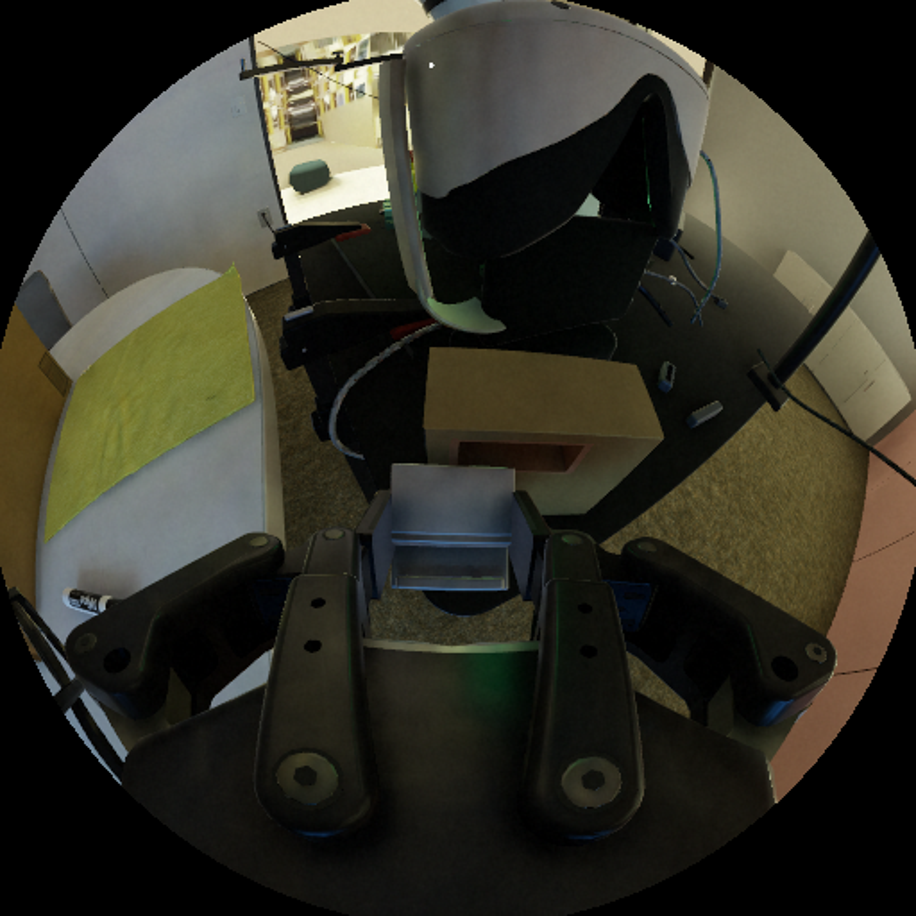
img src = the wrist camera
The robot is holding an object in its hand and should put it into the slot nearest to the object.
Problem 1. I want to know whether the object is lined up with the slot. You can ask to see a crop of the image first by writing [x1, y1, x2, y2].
[200, 320, 620, 740]
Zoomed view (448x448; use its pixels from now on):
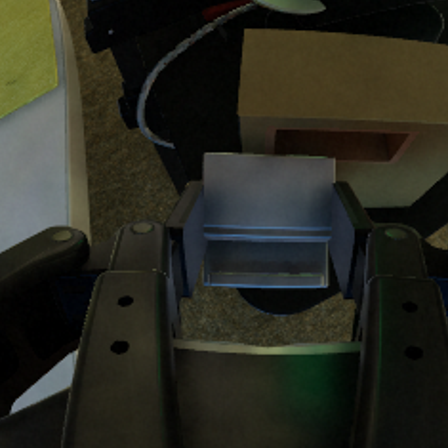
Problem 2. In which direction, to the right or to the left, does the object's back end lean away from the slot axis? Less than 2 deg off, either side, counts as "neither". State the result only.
neither
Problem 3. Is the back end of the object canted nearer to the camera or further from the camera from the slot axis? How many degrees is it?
Further, 7 deg
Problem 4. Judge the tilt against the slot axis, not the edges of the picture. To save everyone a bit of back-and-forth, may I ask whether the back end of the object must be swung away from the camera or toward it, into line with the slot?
Toward
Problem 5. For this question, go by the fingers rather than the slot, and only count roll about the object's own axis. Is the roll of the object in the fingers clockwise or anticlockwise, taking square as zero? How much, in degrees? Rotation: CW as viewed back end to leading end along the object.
Clockwise, 2 deg
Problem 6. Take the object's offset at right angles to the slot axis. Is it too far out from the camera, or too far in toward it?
Too far out from the camera, 4.3 mm.
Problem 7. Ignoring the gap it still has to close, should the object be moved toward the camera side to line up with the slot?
Yes
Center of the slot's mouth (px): (339, 147)
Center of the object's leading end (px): (268, 163)
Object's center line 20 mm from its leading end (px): (267, 220)
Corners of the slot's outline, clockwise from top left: (275, 129), (410, 133), (389, 161), (273, 159)
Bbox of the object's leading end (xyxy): [203, 150, 336, 173]
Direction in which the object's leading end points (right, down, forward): [0.01, -0.93, 0.38]
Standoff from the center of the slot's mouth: 2.9 mm
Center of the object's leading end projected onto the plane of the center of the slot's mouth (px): (268, 155)
